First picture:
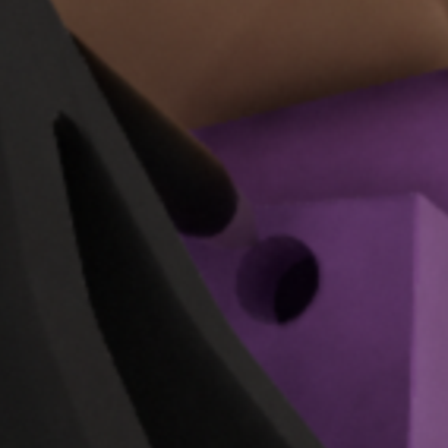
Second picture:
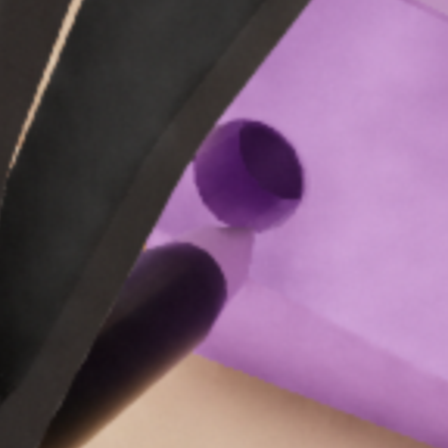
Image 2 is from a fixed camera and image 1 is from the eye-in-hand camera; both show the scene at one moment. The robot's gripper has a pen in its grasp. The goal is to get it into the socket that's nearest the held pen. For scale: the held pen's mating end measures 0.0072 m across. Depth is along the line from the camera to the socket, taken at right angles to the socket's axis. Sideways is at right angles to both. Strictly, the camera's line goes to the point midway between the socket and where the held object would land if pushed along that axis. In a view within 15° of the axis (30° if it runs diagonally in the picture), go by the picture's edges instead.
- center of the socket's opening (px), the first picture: (276, 279)
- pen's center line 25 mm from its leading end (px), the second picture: (133, 326)
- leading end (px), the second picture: (255, 228)
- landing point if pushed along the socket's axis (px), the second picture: (256, 227)
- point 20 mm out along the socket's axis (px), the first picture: (200, 240)
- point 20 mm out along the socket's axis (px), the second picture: (161, 236)
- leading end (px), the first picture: (258, 245)
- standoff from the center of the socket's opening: 0 mm
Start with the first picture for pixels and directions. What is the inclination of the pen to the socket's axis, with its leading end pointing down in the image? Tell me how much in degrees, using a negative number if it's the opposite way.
+4
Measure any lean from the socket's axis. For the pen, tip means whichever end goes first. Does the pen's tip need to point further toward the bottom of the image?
No
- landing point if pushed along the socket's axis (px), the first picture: (259, 245)
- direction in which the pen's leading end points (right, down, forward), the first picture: [0.48, 0.38, 0.79]
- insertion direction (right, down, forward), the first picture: [0.50, 0.31, 0.81]
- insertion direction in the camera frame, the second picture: [0.23, -0.34, 0.91]
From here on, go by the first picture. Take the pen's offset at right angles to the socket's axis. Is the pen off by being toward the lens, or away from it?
Away from the lens, 4 mm.
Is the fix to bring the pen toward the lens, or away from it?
Toward the lens, 4 mm.
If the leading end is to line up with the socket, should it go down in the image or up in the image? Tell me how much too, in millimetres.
down, 3 mm
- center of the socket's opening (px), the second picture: (248, 176)
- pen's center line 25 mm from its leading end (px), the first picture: (165, 173)
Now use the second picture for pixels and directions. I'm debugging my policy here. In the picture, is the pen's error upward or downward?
Downward
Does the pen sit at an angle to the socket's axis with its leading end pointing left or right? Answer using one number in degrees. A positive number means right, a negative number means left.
+3
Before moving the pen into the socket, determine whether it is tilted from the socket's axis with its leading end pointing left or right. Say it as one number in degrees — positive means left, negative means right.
-3
